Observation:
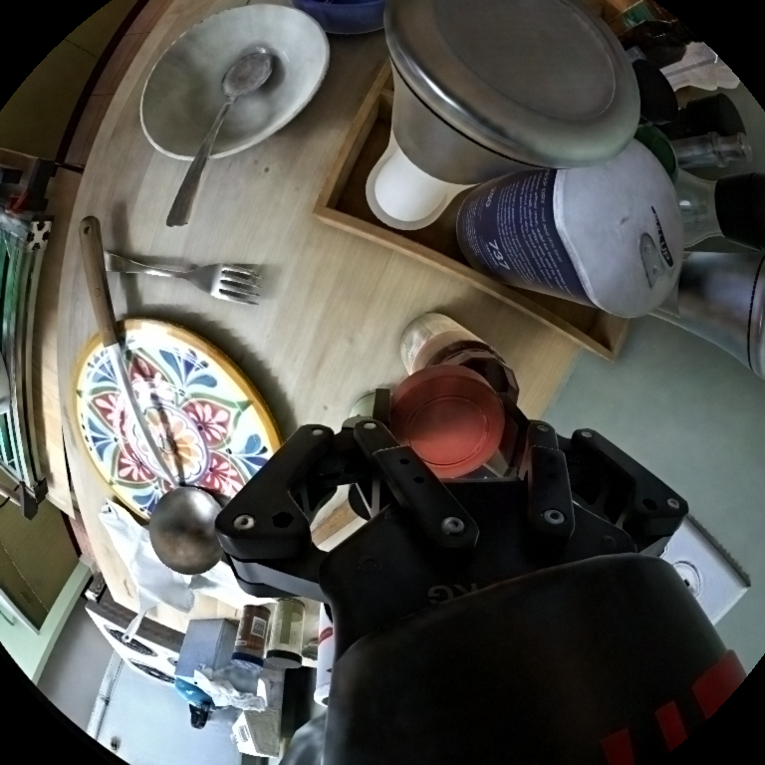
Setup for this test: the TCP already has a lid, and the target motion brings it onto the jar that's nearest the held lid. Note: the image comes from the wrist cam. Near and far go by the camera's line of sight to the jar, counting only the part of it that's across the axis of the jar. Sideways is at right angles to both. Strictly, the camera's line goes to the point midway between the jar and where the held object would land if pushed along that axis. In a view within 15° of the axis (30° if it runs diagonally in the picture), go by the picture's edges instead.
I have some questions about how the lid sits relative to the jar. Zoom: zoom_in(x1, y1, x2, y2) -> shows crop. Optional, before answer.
zoom_in(280, 250, 590, 560)
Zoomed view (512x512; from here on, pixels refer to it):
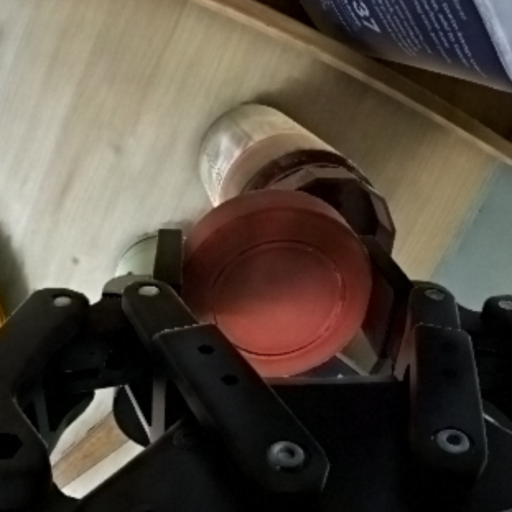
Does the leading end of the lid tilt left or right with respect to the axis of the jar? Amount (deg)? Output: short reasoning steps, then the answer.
Leading end at (269, 276)
10 mm back along its center line: (274, 293)
If it were straight, that would be at (277, 292)
The difference has a component of 2.8 px left
At about 3.59 px/mm, that's 2.8 / 3.59 = 0.8 mm
Its rear end leans asin(0.8 / 10) = 5° that way, so its leading end points right
So: 5 degrees right
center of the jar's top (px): (327, 250)
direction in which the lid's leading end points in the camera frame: [0.00, -0.40, 0.91]
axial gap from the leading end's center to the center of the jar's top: 9.1 mm
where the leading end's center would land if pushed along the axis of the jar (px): (262, 262)
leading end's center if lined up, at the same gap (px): (337, 263)
